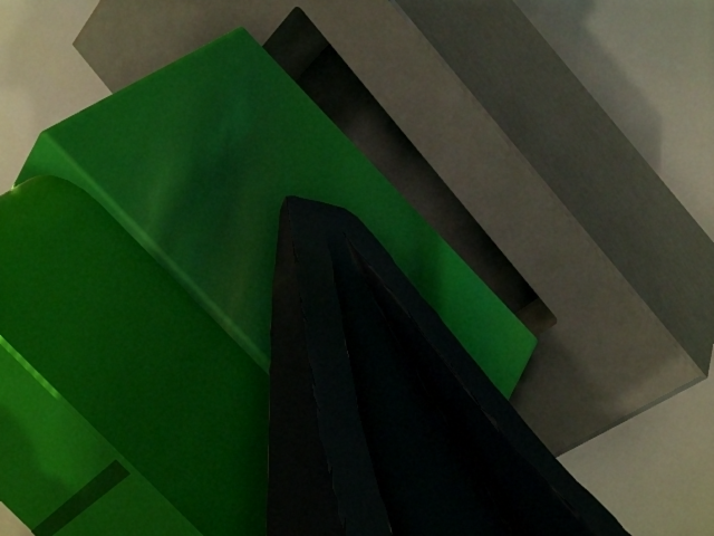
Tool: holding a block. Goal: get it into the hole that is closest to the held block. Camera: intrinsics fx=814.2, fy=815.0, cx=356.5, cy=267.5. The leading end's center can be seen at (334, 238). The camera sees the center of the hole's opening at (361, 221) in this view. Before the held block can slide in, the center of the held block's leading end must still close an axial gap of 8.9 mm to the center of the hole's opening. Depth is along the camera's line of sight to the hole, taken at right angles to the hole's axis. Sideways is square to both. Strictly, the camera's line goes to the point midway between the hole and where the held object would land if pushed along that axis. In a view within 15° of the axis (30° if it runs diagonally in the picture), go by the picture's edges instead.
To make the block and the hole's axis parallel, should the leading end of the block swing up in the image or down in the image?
Down
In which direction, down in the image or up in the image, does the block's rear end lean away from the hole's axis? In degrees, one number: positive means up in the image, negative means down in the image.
-8
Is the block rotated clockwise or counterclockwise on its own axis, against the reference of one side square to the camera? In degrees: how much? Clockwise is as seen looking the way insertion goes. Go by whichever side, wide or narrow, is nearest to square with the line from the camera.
3° clockwise
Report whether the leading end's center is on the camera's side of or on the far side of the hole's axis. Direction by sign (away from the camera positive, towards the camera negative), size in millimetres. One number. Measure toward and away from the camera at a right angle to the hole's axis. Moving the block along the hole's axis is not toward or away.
0.3
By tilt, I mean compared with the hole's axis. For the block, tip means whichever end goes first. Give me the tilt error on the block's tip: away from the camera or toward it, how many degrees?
Toward the camera, 8°
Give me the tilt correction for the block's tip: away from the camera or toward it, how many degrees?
Away from the camera, 8°
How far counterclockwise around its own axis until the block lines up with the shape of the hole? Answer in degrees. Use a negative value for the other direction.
0
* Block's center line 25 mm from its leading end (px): (245, 330)
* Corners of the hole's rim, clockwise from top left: (297, 4), (559, 321), (417, 413), (188, 134)
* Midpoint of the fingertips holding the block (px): (265, 265)
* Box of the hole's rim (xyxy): [188, 4, 559, 413]
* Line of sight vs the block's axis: 43°
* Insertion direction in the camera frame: [0.44, -0.34, 0.83]
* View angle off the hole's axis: 31°
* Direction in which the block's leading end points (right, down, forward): [0.45, -0.51, 0.73]
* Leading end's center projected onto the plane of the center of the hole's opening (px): (359, 221)
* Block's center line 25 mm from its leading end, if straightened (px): (246, 299)
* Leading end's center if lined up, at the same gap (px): (336, 238)
